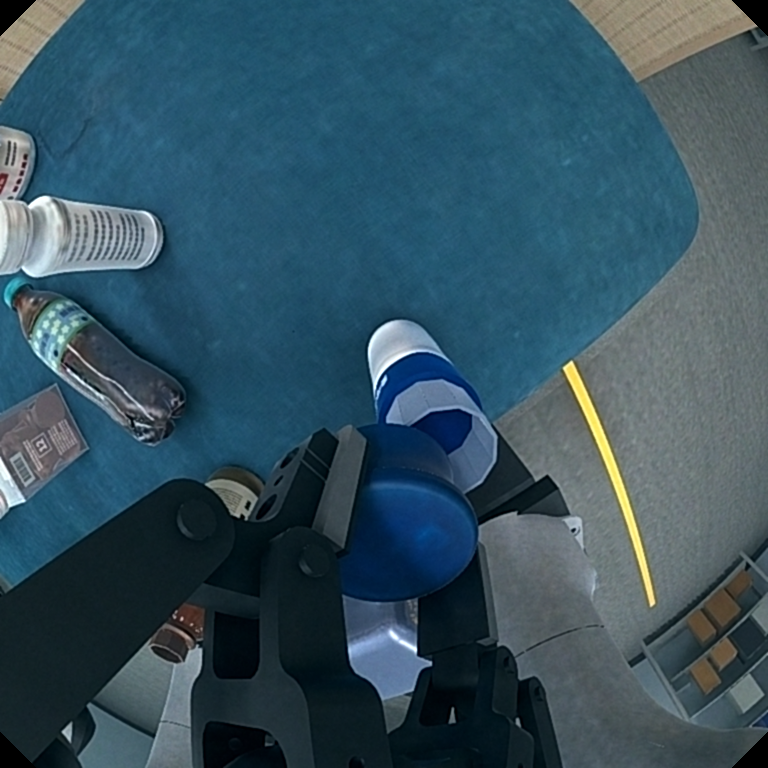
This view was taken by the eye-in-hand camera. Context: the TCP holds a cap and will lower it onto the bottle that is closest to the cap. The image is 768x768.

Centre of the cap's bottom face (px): (384, 484)
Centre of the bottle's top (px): (445, 456)
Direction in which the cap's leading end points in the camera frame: [-0.05, -0.33, 0.94]
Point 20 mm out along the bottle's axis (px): (459, 487)
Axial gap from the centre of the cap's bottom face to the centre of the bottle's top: 8.6 mm
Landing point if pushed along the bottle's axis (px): (382, 471)
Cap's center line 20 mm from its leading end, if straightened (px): (387, 522)
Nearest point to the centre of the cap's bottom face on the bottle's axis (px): (451, 468)
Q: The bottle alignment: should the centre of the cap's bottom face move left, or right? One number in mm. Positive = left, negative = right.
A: -23.2
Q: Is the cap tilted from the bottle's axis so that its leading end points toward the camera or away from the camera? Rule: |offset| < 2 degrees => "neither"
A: neither
